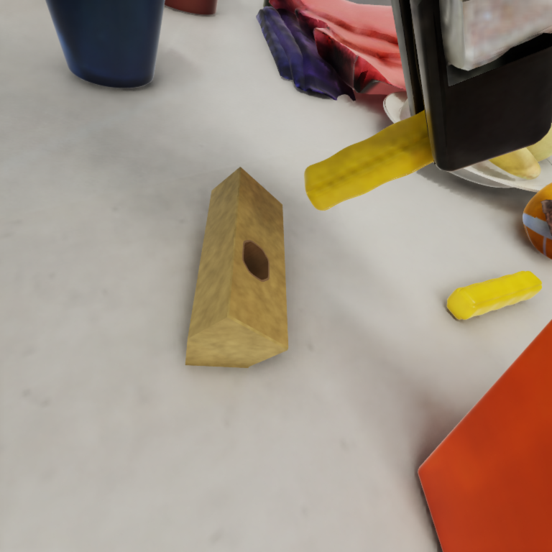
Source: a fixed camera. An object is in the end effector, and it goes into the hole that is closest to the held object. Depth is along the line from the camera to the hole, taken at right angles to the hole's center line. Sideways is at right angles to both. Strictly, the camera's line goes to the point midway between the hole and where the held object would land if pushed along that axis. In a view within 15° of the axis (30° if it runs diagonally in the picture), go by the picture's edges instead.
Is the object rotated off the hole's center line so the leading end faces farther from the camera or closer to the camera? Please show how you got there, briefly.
If it were straight, the object would be seen about 71° from end-on
It's seen about 77° from end-on
Its tail end leans 77 - 71 = 6° farther from the camera, so its leading end points closer to the camera
Answer: closer

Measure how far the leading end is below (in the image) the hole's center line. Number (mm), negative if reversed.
-8.3

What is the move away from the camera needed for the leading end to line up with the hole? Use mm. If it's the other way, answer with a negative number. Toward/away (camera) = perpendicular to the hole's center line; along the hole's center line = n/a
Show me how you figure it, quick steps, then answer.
Leading end at (309, 192), hole at (256, 260)
Gap along the axis ≈ 29.8 mm
Pushed straight in, it lands at (234, 243)
Its miss has a component of 8.9 px closer to the camera
Scale that way ≈ 1.65 px/mm
Offset = 8.9 / 1.65 = 5.4 mm
Answer: 5.4

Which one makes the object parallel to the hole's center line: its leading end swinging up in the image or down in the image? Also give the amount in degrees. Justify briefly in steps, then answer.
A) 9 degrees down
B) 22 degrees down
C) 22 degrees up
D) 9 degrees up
Leading end at (309, 192)
30 mm back along its center line: (420, 140)
If it were straight, that would be at (411, 121)
The difference has a component of 19.9 px down in the image
At about 4.23 px/mm, that's 19.9 / 4.23 = 4.7 mm
Its tail end leans asin(4.7 / 30) = 9° that way, so its leading end points up in the image
Answer: A
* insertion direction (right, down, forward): [-0.75, 0.43, 0.50]
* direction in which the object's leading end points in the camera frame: [-0.86, 0.33, 0.39]
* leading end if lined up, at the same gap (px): (330, 213)
